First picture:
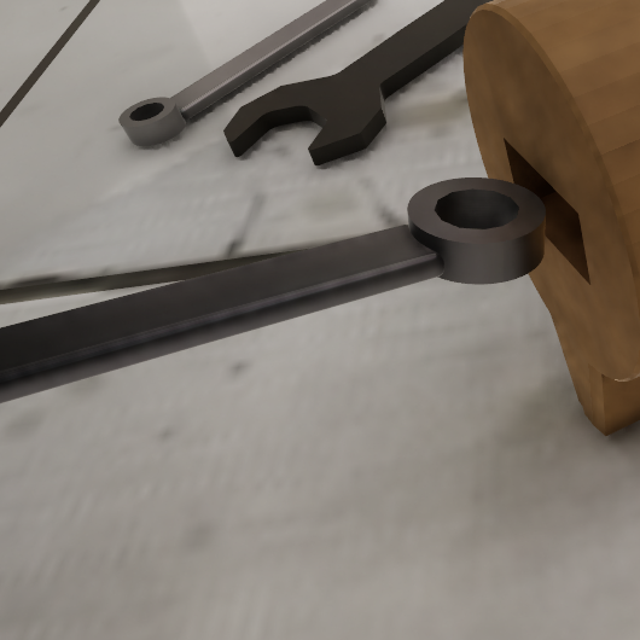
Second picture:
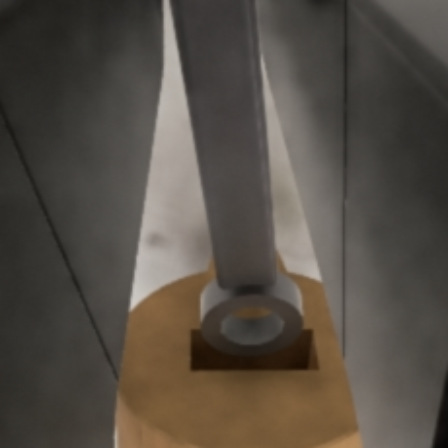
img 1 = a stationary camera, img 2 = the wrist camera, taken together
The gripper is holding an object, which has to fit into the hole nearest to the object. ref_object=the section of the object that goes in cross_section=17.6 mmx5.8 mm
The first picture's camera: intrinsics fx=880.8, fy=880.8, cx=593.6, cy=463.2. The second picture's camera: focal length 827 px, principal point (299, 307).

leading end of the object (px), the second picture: (255, 342)
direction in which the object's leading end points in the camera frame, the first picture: [0.81, -0.36, 0.46]
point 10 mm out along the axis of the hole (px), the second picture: (256, 306)
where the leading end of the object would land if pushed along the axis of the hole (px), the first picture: (545, 208)
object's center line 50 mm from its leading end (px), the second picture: (224, 128)
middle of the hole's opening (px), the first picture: (546, 209)
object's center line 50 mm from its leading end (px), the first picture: (151, 319)
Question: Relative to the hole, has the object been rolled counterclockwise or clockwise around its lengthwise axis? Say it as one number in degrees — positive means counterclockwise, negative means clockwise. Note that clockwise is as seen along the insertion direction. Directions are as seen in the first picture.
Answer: -1
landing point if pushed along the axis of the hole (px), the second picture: (254, 349)
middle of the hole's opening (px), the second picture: (253, 349)
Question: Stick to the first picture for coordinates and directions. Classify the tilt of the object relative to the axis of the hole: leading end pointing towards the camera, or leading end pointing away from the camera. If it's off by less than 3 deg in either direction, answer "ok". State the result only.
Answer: away
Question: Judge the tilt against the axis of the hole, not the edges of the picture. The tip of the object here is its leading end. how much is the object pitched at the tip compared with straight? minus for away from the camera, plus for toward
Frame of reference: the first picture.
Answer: -14°
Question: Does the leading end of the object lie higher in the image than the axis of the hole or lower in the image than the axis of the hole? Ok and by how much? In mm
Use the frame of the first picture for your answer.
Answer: 0 mm
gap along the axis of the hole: 2 mm
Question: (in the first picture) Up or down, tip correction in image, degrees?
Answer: Up 6°
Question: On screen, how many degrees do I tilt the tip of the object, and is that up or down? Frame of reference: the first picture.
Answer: 6°, up
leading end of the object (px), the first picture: (534, 213)
